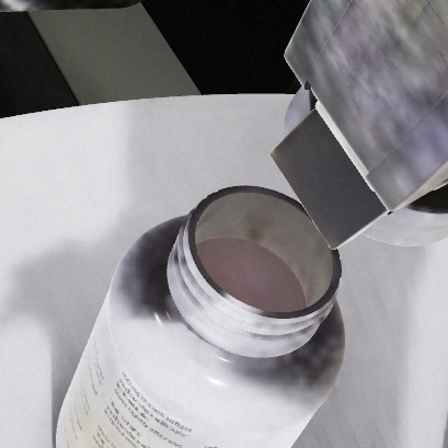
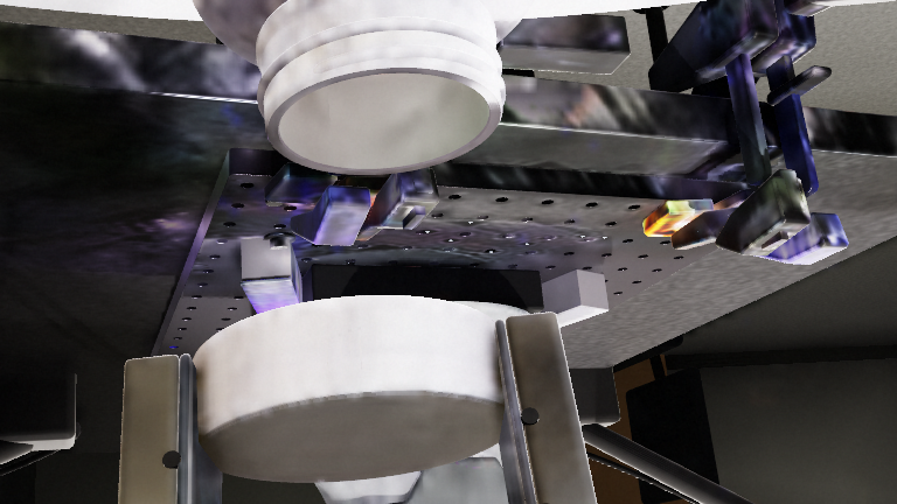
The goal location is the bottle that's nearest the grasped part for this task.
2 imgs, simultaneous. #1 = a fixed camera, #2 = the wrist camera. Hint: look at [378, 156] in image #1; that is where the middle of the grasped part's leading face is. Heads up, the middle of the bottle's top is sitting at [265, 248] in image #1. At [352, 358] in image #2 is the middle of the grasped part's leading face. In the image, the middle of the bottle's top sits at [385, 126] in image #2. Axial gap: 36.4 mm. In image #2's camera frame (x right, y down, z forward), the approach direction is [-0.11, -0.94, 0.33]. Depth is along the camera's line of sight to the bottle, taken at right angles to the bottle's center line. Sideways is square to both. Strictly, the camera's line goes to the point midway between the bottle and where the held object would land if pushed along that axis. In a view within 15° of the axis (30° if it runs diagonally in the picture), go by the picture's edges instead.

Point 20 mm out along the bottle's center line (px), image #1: [296, 191]
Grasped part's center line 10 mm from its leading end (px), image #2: [358, 433]
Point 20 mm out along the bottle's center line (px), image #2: [398, 253]
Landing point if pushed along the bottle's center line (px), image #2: [330, 105]
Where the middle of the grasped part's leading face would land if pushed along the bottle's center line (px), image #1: [313, 263]
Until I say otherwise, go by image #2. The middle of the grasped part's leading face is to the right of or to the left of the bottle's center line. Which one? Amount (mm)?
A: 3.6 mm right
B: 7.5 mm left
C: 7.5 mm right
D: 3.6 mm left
B
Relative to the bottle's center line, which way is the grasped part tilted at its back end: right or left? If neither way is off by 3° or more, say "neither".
neither
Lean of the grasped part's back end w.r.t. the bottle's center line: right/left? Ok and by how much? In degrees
0°
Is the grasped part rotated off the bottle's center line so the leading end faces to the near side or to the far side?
Far side
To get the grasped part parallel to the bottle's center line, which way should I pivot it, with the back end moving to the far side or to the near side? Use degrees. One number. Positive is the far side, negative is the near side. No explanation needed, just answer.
6
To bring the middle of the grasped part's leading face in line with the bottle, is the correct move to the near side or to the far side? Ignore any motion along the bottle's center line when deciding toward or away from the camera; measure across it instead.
Far side
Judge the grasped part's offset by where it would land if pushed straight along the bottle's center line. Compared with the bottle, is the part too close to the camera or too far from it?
Too close
